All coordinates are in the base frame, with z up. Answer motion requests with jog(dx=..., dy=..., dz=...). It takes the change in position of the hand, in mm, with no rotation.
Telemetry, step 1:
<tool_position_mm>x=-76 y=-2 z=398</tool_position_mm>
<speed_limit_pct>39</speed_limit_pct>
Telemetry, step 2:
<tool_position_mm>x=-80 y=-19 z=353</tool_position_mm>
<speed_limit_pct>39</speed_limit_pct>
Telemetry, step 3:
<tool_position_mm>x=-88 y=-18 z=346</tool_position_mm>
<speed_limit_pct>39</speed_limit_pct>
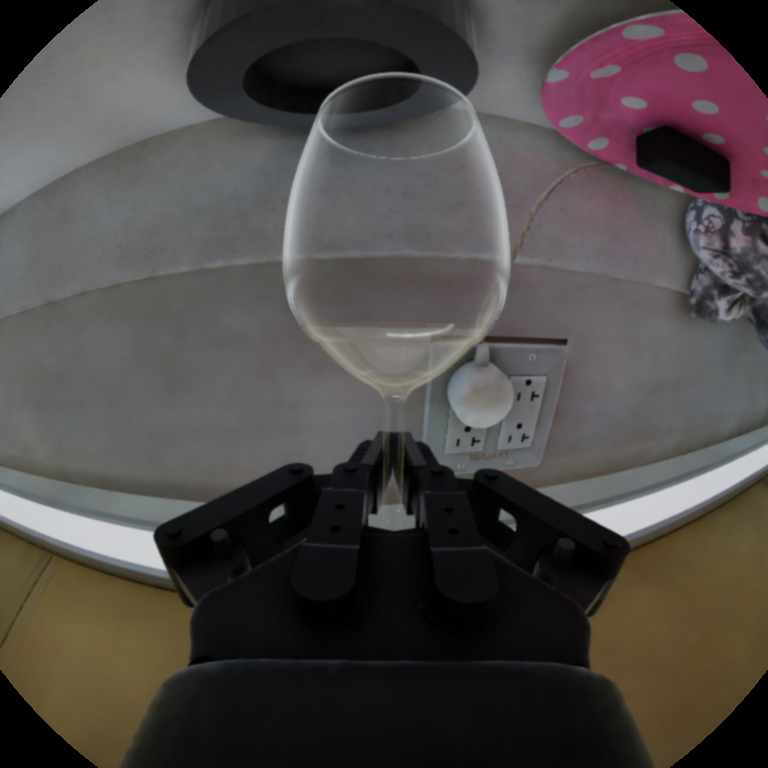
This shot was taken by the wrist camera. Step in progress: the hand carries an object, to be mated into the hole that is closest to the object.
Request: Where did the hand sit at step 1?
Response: x=-76 y=-2 z=398
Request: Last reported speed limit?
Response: 39%
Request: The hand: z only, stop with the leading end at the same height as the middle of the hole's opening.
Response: jog(dx=0, dy=0, dz=-18)
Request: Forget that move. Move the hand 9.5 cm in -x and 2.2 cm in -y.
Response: jog(dx=-95, dy=-22, dz=0)
